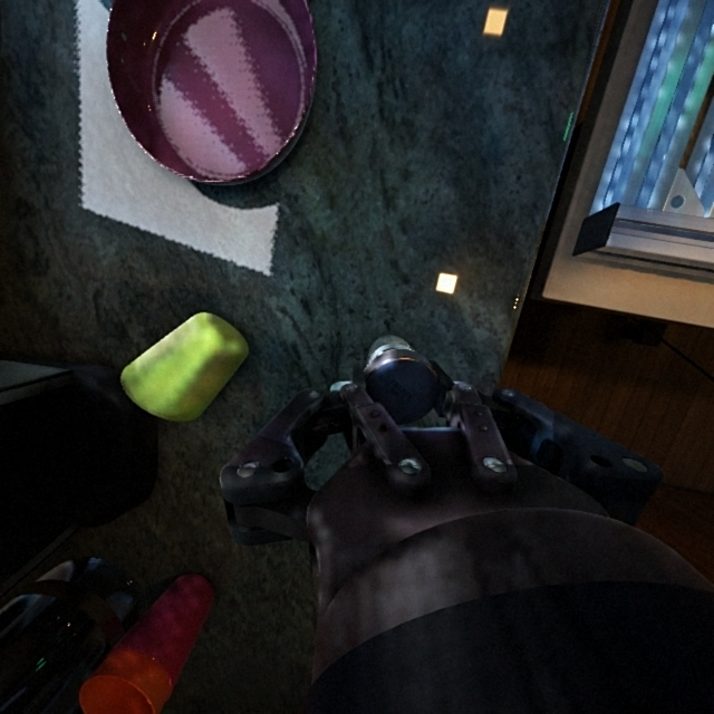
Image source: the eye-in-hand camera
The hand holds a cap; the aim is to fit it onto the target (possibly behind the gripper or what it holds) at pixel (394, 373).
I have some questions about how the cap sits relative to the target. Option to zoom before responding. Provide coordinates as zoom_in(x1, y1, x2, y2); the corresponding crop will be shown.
zoom_in(330, 300, 460, 430)
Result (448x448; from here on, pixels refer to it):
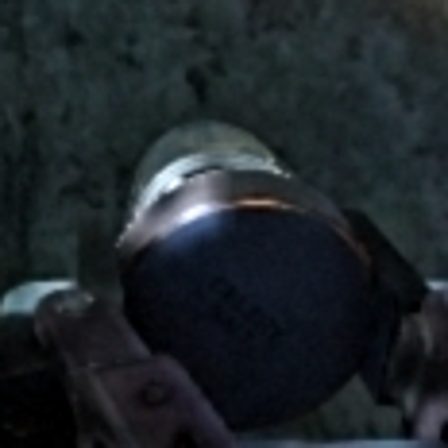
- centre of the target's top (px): (223, 252)
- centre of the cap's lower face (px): (232, 284)
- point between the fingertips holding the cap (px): (216, 251)
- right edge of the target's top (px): (321, 254)
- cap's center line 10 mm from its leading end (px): (242, 309)
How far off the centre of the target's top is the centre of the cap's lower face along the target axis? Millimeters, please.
Unclear when looking along the axis: roughly 9 to 28 mm. A side view would help.
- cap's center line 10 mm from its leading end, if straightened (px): (237, 299)
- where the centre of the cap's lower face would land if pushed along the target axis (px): (223, 254)
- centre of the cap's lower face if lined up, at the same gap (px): (232, 282)
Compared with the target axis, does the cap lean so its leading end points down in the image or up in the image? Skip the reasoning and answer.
up
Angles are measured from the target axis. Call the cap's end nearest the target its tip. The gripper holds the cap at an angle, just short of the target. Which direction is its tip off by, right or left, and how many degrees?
Left, 5 degrees
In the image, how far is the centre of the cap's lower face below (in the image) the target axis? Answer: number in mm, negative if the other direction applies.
0.4
